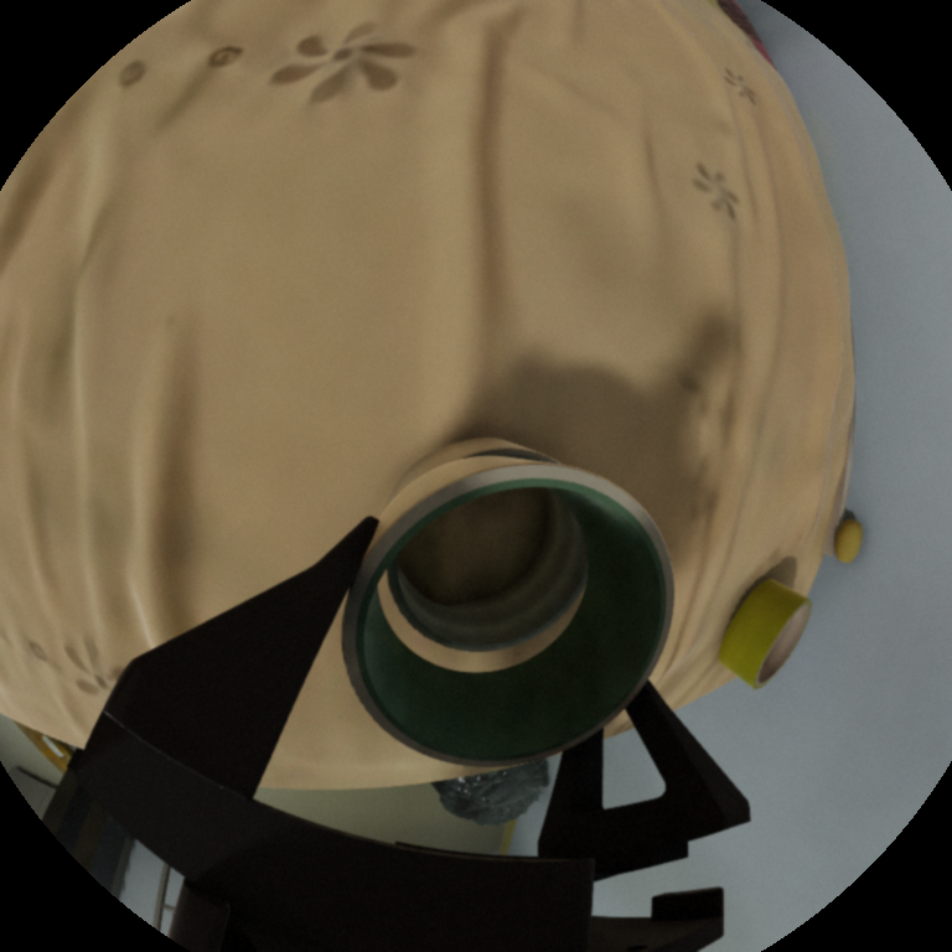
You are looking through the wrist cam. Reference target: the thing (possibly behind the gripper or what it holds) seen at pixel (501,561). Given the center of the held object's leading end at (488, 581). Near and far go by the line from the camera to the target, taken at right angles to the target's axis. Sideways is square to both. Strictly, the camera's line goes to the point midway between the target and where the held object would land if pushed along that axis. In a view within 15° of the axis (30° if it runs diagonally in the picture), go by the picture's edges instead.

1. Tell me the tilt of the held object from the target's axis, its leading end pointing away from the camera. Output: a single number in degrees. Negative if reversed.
9
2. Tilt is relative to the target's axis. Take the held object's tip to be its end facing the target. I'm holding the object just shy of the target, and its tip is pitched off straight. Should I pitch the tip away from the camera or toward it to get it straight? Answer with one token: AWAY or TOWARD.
TOWARD
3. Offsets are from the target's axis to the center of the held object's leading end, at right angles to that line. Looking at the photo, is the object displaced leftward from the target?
Yes
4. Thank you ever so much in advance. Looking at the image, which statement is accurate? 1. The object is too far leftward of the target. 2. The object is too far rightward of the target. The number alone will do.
1
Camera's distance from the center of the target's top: 14.3 cm
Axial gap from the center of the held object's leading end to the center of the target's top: 8.6 mm
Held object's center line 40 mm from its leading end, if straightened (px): (533, 648)
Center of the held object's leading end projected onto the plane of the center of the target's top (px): (481, 570)
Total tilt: 9°
